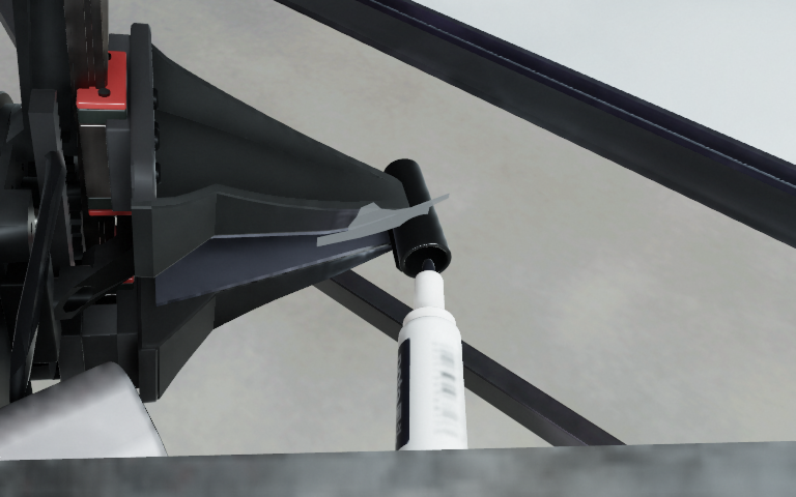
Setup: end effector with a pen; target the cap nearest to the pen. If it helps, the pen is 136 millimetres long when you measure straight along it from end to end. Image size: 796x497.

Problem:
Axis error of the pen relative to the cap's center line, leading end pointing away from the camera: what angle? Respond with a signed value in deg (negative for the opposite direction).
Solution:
8
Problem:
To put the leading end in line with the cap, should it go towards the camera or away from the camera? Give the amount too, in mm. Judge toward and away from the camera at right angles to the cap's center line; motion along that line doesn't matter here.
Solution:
away, 4.3 mm
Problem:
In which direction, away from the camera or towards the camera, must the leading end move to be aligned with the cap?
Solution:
away
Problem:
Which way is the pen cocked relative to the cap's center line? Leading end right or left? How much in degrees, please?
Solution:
right, 10 deg
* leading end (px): (428, 259)
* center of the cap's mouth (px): (426, 262)
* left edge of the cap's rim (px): (405, 268)
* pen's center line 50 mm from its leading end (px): (430, 418)
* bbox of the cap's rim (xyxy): [404, 247, 447, 276]
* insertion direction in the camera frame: [-0.18, -0.73, 0.66]
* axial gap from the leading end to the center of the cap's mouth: 3.1 mm
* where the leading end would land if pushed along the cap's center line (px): (425, 251)
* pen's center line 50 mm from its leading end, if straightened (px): (474, 426)
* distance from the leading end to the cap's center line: 4.4 mm
